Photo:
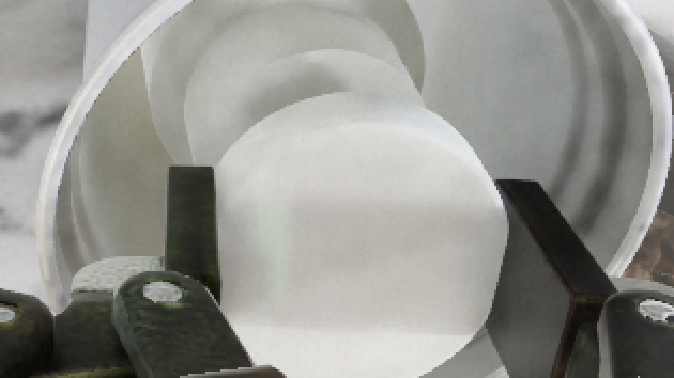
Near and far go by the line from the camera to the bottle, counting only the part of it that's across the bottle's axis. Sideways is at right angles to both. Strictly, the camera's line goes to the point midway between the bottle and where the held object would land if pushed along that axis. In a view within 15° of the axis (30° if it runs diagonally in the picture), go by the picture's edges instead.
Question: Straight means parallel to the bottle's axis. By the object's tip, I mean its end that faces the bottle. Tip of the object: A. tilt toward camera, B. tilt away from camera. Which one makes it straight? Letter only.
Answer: A

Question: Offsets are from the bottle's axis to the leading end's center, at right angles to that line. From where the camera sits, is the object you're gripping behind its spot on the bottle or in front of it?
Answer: Behind

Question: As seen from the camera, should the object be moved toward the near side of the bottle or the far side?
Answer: near
